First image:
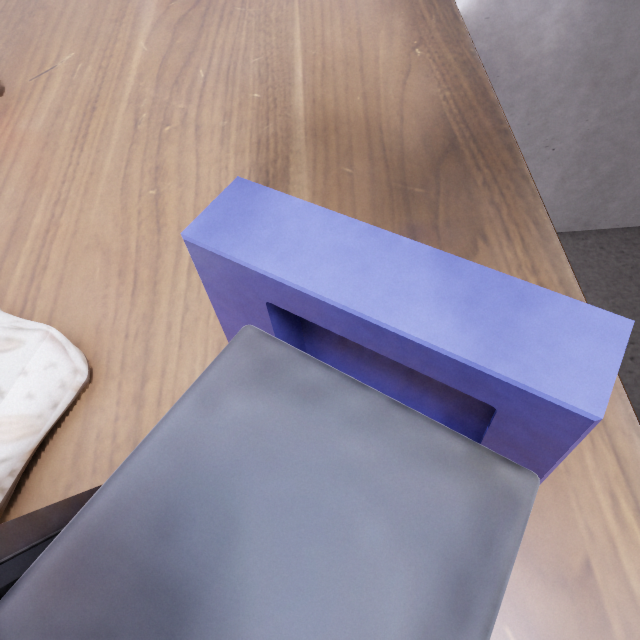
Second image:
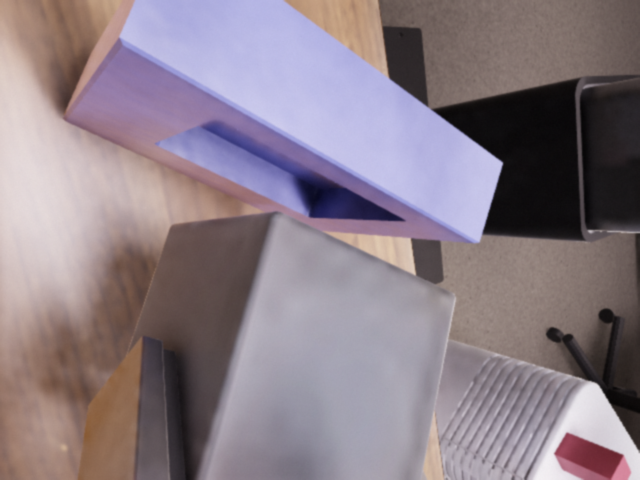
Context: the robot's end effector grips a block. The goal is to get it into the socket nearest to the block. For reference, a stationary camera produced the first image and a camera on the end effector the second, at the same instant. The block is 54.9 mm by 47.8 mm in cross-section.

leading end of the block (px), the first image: [365, 448]
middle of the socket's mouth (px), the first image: [370, 399]
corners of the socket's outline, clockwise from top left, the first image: [264, 300], [498, 408], [460, 483], [291, 393]
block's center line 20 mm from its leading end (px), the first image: [314, 537]
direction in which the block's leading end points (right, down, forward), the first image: [0.51, -0.66, 0.55]
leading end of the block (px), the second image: [311, 257]
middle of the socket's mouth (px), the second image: [275, 181]
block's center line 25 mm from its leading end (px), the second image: [284, 359]
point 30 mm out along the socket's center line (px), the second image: [236, 287]
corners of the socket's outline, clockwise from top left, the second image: [153, 143], [216, 118], [408, 221], [309, 217]
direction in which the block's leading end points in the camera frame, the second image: [0.25, -0.94, 0.23]
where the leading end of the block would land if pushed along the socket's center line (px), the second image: [334, 191]
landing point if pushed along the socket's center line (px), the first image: [403, 382]
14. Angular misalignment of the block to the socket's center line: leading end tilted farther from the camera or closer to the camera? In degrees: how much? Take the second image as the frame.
5° farther
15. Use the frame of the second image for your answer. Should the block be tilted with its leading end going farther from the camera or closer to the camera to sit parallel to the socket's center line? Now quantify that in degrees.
5° closer
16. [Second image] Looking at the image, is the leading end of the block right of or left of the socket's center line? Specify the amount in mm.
15.2 mm right
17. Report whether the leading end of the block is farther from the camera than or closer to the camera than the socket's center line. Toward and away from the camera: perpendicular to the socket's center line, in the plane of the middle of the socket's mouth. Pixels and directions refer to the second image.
closer
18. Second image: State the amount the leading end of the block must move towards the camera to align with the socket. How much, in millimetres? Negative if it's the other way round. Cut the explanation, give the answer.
-11.2
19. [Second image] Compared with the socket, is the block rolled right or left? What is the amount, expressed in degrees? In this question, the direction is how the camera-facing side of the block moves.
4° right
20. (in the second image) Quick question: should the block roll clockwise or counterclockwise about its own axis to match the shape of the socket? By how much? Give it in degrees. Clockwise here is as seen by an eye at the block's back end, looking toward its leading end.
4° counterclockwise
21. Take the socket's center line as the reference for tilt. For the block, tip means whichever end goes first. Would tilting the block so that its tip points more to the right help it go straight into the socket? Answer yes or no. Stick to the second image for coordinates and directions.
yes
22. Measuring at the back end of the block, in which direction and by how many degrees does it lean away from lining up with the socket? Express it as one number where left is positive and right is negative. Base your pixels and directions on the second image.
-4°
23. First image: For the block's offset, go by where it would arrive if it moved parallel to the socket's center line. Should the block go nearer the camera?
No
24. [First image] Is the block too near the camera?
Yes
